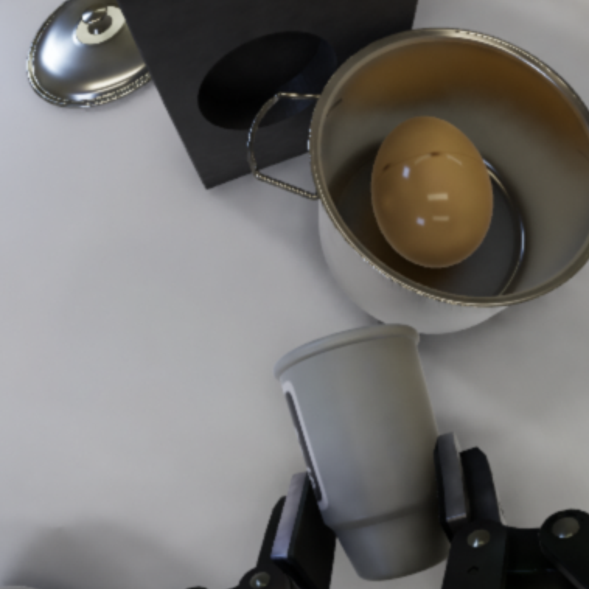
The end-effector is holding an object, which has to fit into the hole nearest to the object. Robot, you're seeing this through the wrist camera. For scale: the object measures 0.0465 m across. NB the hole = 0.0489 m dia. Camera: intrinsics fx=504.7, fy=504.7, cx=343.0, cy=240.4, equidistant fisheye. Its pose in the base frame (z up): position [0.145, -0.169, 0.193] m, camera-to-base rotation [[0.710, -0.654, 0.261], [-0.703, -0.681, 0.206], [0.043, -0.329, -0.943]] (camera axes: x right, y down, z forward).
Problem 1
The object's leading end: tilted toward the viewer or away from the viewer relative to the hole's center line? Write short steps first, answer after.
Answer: If it were straight, the object would be seen about 85° from end-on
It's seen about 75° from end-on
Its back end leans 85 - 75 = 10° toward the viewer, so its leading end points away from the viewer
Final answer: away
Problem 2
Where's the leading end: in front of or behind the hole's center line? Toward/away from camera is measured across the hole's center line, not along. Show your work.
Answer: Leading end at (344, 349), hole at (268, 84)
Gap along the axis ≈ 86.7 mm
Pushed straight in, it lands at (252, 125)
Its miss has a component of 30.8 px away from the viewer
Scale that way ≈ 1.6 px/mm
Offset = 30.8 / 1.6 = 19.2 mm
Final answer: behind
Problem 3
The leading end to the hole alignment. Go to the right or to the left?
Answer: right
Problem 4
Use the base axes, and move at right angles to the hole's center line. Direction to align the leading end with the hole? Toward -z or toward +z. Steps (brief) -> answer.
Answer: Move to the right ≈ 10.6 mm, along [0.92, -0.37, 0.12]
Move away from the viewer ≈ -19.2 mm, along [0.11, -0.05, -0.99]
z: 10.6 × 0.12 + -19.2 × -0.99 = 20.3 mm
Final answer: +z
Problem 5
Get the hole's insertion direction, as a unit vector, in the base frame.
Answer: [0.37, 0.93, 0.00]
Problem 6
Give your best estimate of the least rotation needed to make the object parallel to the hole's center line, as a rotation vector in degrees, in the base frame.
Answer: [8, -3, 8]
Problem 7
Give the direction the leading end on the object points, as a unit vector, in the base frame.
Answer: [0.50, 0.86, -0.15]
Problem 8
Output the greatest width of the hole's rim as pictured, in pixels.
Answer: 147 px
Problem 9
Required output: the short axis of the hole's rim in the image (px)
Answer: 86 px
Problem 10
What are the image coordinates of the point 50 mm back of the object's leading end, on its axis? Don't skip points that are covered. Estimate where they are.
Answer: (388, 505)
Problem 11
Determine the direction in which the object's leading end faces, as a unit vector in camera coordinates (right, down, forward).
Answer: [-0.26, -0.86, 0.45]
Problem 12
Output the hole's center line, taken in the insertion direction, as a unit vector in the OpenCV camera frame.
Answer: [-0.39, -0.88, 0.29]
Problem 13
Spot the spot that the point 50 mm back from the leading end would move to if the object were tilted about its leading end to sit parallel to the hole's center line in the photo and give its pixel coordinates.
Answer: (407, 494)
